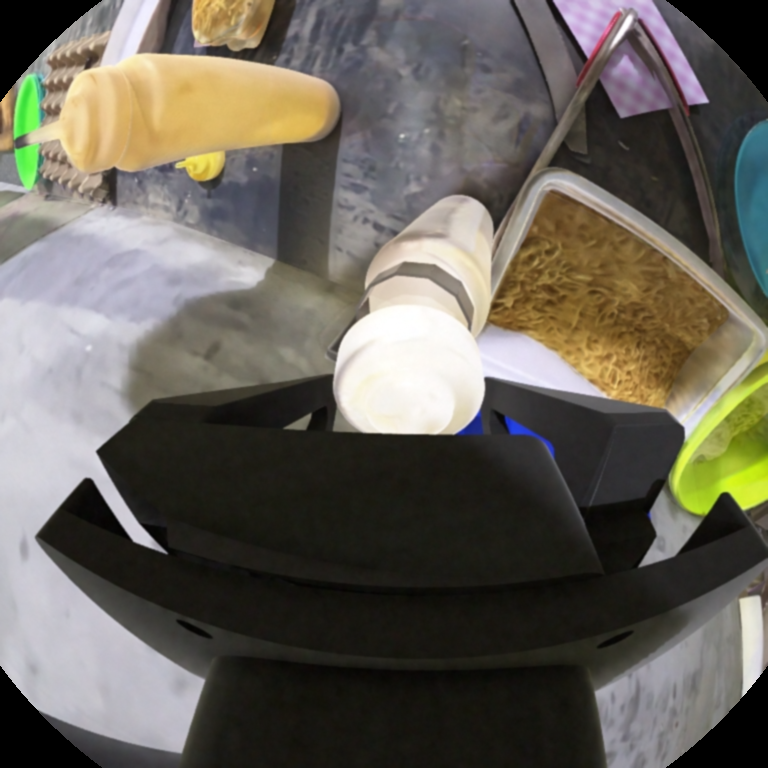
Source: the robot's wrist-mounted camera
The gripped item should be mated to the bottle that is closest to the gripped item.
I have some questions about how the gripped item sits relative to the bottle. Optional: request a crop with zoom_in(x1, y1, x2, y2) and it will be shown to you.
zoom_in(280, 210, 550, 480)
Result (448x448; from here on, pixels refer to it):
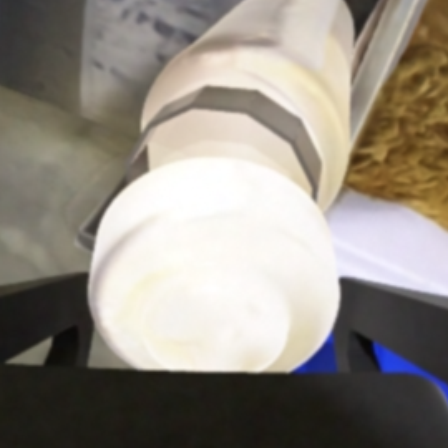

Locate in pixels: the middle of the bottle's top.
(217, 197)

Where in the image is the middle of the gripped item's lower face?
(214, 260)

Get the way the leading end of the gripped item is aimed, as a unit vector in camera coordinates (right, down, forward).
[0.05, -0.73, 0.68]

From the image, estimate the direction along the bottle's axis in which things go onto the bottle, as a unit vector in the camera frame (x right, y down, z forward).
[0.30, -0.63, 0.72]

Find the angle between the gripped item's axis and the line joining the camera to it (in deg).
44.1

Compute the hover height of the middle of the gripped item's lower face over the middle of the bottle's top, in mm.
19.2

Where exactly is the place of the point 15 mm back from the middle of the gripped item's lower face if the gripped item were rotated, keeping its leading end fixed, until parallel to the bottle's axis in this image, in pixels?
(197, 302)

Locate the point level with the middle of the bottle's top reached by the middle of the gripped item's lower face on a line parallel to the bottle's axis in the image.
(233, 215)

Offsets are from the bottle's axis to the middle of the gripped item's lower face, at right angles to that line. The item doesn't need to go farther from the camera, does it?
No, it doesn't.

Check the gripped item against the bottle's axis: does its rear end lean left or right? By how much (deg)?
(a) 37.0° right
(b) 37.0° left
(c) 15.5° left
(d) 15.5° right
d

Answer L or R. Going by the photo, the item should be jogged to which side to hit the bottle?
L

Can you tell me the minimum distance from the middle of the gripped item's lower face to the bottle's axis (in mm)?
6.3
